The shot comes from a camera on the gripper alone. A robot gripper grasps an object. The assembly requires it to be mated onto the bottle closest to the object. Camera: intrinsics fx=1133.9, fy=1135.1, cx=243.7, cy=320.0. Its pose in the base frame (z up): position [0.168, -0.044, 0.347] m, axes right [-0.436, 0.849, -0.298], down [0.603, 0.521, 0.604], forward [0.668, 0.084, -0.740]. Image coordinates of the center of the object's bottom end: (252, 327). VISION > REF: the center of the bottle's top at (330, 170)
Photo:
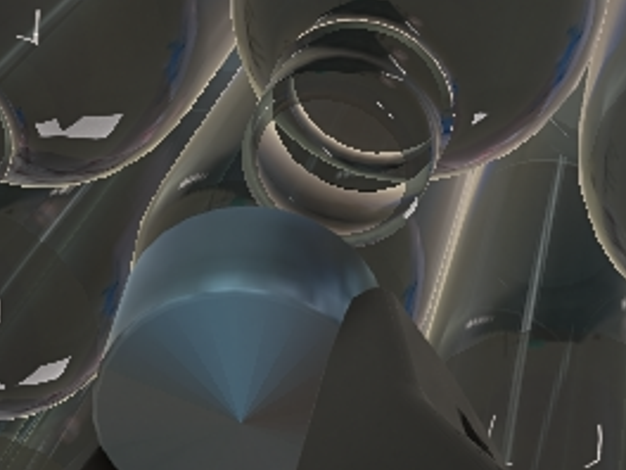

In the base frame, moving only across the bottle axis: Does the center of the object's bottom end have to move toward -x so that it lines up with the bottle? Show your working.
Move to the right ≈ 0.3 mm, along [-0.14, 0.99, 0.00]
Move further from the camera ≈ 2.3 mm, along [0.99, 0.14, 0.00]
x: 0.3 × -0.14 + 2.3 × 0.99 = 2.2 mm
Answer: no

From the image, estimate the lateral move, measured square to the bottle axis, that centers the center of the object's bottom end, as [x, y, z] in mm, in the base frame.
[2.3, 0.6, 0.0]

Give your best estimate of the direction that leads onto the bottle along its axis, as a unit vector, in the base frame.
[0.00, 0.00, -1.00]

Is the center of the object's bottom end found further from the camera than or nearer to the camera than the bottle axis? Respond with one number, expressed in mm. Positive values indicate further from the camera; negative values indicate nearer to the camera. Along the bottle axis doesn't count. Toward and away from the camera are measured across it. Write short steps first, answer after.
Leading end at (252, 327), bottle at (330, 170)
Gap along the axis ≈ 36.3 mm
Pushed straight on, it lands at (334, 155)
Its miss has a component of 15.2 px nearer to the camera
Scale that way ≈ 6.55 px/mm
Offset = 15.2 / 6.55 = 2.3 mm
Answer: -2.3

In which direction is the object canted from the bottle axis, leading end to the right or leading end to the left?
left

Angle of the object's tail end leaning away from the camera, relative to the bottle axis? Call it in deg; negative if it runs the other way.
-12

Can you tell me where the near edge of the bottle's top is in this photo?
(366, 93)

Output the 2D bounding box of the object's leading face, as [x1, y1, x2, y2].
[120, 205, 386, 434]

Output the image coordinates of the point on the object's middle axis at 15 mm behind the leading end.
(242, 410)

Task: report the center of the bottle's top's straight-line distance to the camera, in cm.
14.9 cm

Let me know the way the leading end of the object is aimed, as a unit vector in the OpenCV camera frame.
[0.07, -0.51, 0.85]

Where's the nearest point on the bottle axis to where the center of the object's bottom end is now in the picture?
(247, 342)
